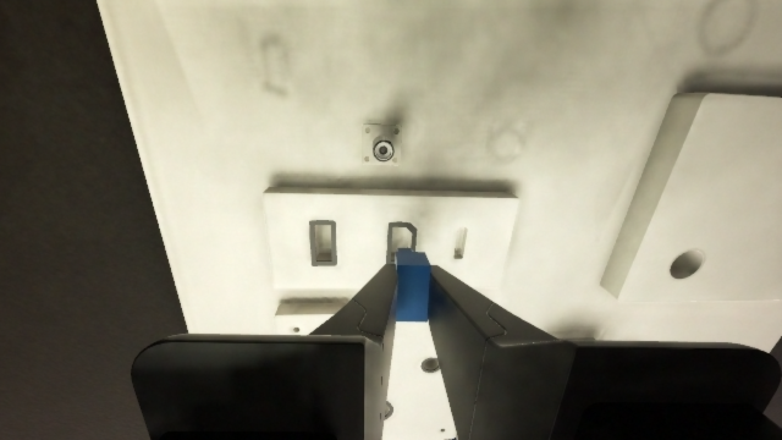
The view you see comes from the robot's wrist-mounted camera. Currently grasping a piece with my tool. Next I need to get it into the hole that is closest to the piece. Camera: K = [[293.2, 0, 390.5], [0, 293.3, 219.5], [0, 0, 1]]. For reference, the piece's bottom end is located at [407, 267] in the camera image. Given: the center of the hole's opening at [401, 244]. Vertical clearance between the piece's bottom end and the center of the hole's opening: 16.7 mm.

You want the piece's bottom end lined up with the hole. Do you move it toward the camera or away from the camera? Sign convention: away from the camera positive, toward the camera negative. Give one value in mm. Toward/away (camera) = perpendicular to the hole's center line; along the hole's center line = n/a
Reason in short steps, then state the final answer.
Leading end at [407, 267], hole at [401, 244]
Gap along the axis ≈ 16.7 mm
Pushed straight in, it lands at [402, 248]
Its miss has a component of 4.4 px away from the camera
Scale that way ≈ 1.83 px/mm
Offset = 4.4 / 1.83 = 2.4 mm
Answer: -2.4
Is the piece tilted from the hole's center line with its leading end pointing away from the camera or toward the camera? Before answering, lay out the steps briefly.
If it were straight, the piece would be seen about 33° from end-on
It's seen about 22° from end-on
Its rear end leans 33 - 22 = 11° toward the camera, so its leading end points away from the camera
Answer: Away
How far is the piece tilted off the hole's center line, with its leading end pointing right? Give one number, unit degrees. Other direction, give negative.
1
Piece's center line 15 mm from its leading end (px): [410, 281]
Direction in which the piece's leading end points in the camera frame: [-0.02, -0.21, 0.98]
